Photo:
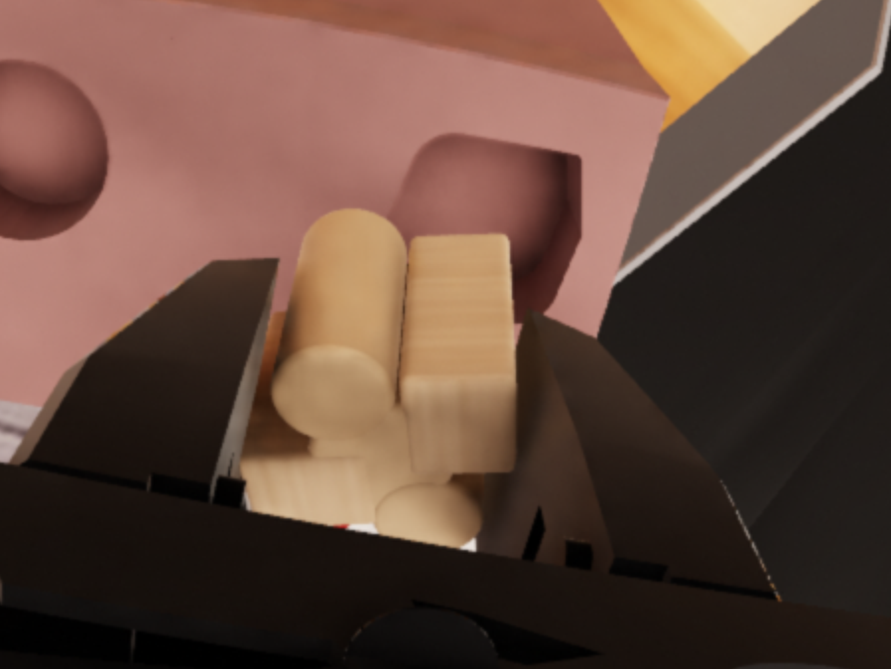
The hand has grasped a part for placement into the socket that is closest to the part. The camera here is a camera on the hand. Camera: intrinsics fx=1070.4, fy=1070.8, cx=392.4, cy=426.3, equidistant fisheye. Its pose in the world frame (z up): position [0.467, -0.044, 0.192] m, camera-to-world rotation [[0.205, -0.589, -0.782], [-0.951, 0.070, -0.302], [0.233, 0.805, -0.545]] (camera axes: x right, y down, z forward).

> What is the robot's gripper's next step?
Tilt the part's rear end 4.0 degrees right and 9.6 degrees closer to the camera, pivoting on its leading end. Shift the part 12.8 mm right and 3.7 mm farther from the camera. Then push it straight in.
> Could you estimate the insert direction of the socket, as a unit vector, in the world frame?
[-0.34, -0.30, -0.89]
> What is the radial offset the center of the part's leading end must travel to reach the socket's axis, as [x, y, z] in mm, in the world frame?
[0.6, -12.7, 4.0]
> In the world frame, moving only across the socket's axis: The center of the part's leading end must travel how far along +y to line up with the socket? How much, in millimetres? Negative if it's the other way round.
-12.7
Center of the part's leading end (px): [391, 308]
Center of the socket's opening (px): [482, 229]
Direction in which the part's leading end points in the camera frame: [0.06, -0.67, 0.74]
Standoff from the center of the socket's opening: 31.2 mm
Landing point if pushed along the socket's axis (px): [392, 214]
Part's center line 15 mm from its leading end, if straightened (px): [390, 369]
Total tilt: 10.4 degrees
